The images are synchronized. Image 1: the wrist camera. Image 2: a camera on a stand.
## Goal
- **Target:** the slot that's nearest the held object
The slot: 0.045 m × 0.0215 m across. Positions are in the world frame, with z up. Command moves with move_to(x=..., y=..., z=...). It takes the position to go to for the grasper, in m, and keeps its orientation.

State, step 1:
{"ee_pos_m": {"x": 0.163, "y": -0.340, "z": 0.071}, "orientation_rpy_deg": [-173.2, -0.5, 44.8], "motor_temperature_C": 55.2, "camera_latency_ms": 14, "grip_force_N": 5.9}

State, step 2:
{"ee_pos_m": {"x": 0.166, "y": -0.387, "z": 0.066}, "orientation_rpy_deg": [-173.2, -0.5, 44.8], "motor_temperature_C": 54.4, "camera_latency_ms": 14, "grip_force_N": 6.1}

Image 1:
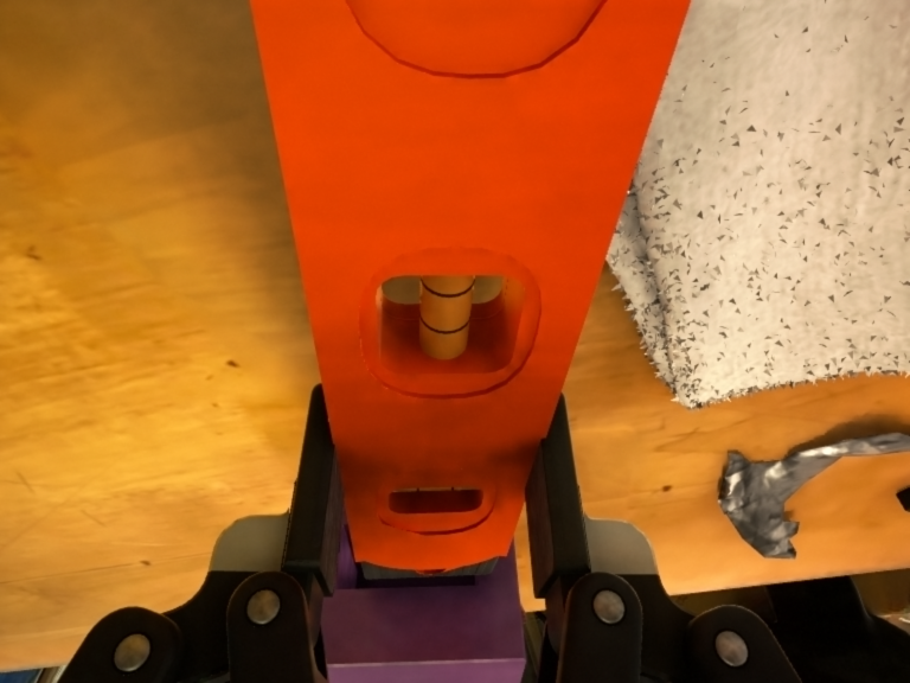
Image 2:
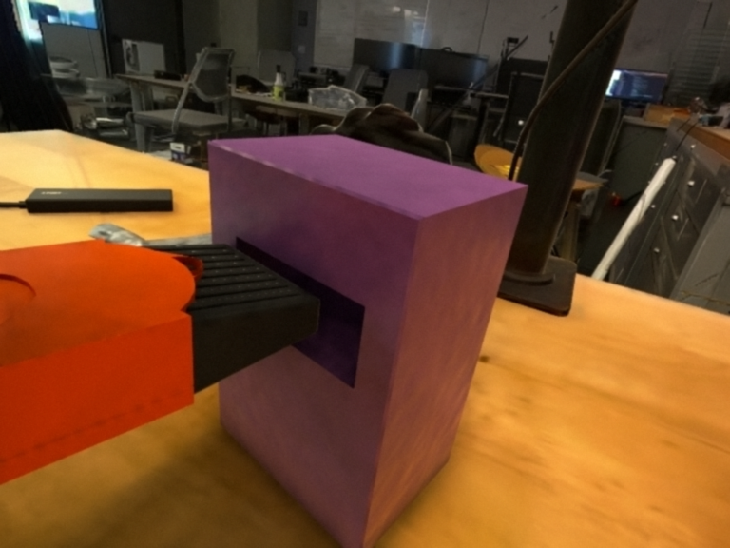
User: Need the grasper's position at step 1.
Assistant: {"x": 0.163, "y": -0.340, "z": 0.071}

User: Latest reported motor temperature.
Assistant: 54.4 C

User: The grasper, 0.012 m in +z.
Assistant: move_to(x=0.166, y=-0.387, z=0.078)
